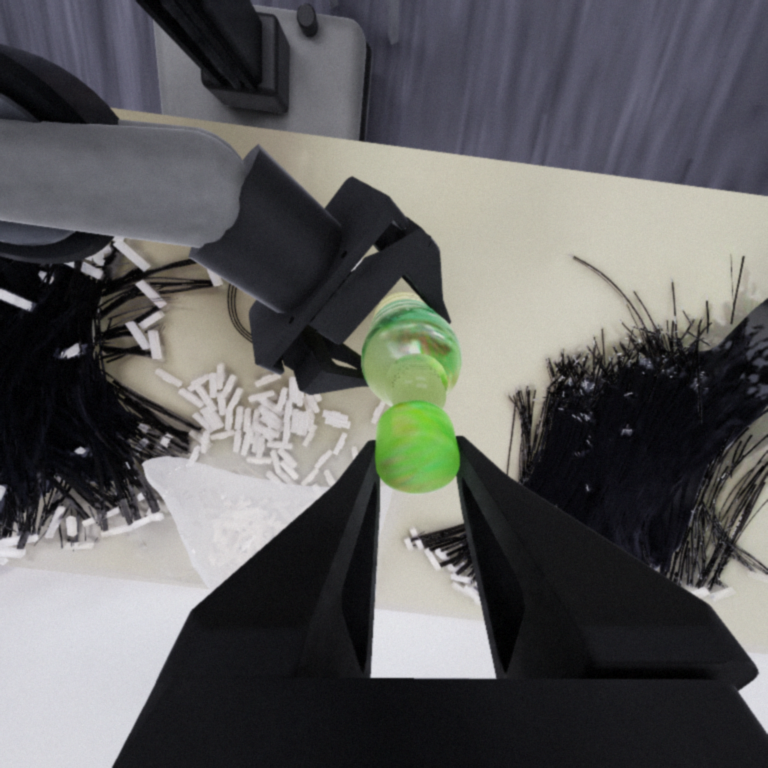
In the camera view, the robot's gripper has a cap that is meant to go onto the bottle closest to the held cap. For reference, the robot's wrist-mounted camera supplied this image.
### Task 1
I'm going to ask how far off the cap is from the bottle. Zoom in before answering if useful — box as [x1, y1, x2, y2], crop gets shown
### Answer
[310, 340, 480, 510]
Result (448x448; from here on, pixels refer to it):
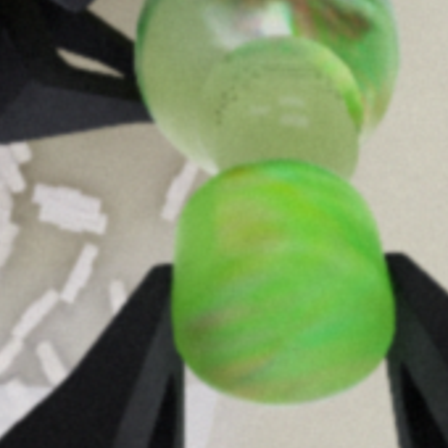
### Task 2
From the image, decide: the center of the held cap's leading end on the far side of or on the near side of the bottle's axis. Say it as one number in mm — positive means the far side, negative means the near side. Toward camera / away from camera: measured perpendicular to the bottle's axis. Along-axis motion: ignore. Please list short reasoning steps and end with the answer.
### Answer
Leading end at (275, 240), bottle at (287, 152)
Gap along the axis ≈ 18.9 mm
Pushed straight on, it lands at (268, 187)
Its miss has a component of 32.0 px to the far side
Scale that way ≈ 5.43 px/mm
Offset = 32.0 / 5.43 = 5.9 mm
Answer: 5.9
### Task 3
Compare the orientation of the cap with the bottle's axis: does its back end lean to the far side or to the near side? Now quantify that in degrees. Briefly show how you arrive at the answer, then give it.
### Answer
If it were straight, the cap would be seen about 28° from end-on
It's seen about 39° from end-on
Its back end leans 39 - 28 = 11° to the far side, so its leading end points to the near side
Answer: 11 degrees to the far side
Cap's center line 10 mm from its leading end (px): (279, 286)
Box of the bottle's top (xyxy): [214, 83, 359, 217]
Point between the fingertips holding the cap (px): (279, 291)
